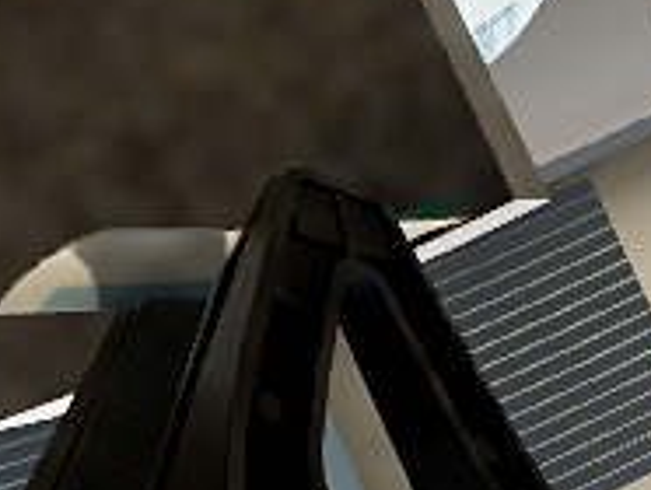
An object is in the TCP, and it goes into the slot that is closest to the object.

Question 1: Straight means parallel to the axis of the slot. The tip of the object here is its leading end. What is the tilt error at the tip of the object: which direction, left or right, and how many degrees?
Right, 26.4°
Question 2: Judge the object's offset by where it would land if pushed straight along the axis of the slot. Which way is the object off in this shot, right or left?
It's off to the right.
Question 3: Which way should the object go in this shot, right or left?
It should go left.
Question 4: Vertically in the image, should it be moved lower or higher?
Higher
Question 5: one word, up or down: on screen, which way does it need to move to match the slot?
up
